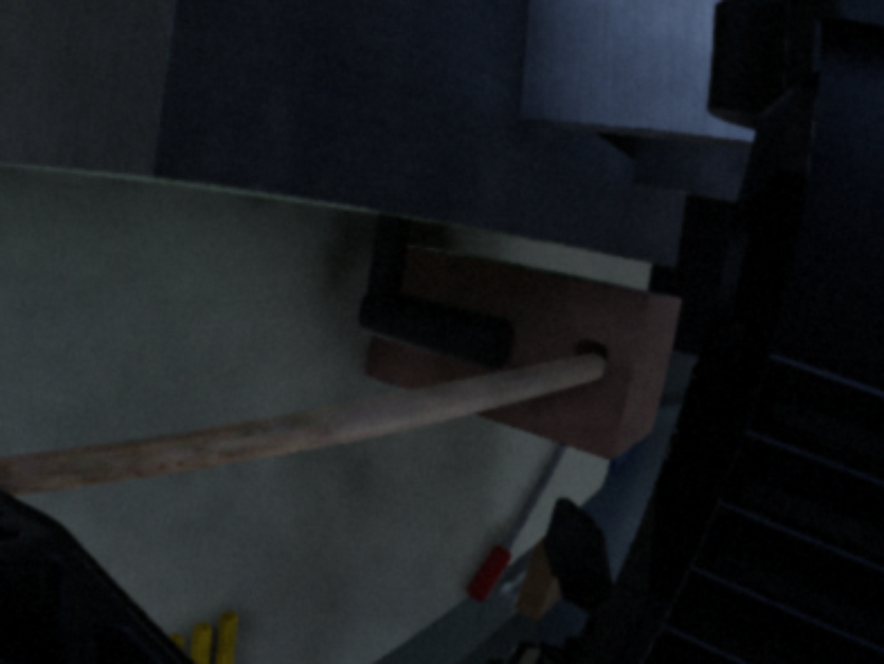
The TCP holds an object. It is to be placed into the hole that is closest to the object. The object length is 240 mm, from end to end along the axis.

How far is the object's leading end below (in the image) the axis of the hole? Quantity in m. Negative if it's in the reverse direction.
0.003
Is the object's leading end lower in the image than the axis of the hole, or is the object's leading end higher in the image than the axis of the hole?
lower
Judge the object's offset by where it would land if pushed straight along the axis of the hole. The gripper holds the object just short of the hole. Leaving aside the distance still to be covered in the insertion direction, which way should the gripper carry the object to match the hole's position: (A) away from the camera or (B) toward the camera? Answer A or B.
A
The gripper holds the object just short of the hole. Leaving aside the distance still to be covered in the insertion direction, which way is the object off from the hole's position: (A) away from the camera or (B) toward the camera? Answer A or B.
B
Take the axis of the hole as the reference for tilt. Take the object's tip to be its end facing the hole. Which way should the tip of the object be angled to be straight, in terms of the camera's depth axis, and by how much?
Away from the camera, 5°
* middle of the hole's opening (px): (589, 358)
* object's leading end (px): (594, 365)
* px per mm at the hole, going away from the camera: 2.6
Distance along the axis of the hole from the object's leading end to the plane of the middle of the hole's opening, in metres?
Can't tell exactly at this size: probably 0.000 to 0.009 m. A closer look would settle it.
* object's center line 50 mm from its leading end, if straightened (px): (541, 378)
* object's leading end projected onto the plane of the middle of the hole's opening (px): (599, 364)
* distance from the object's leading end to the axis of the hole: 0.004 m
